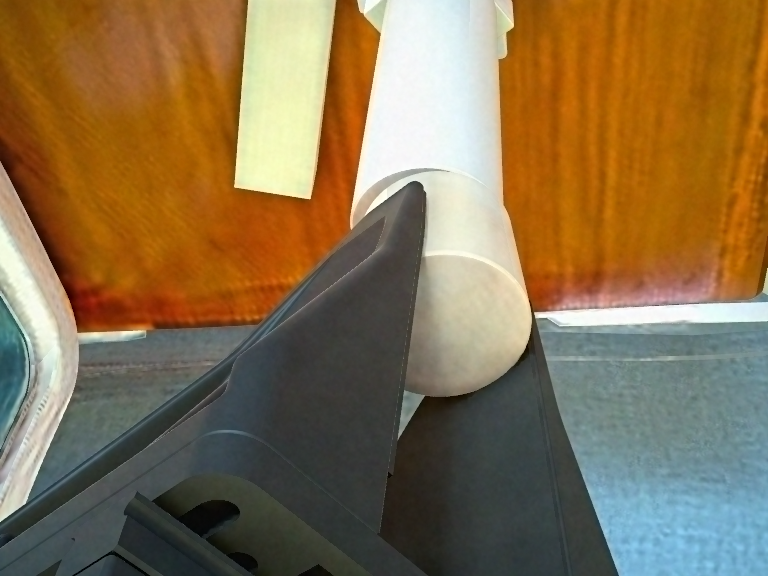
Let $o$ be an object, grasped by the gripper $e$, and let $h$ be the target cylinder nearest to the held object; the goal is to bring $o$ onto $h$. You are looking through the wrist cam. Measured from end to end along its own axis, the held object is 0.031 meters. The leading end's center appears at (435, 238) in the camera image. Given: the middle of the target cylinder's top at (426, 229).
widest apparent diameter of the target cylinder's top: 154 px
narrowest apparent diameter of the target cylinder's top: 117 px
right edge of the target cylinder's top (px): (504, 233)
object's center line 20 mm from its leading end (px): (440, 295)
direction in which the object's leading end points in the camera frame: [0.00, -0.54, 0.84]
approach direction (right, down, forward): [0.07, -0.68, 0.73]
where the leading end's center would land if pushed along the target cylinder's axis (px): (435, 229)

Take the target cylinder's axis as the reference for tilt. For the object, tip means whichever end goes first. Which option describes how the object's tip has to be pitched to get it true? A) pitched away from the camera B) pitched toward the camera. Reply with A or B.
B

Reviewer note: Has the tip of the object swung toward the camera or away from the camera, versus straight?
The tip has swung 11° away from the camera.

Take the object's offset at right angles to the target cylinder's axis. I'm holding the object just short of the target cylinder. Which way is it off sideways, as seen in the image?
Right.
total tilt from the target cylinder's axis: 11°
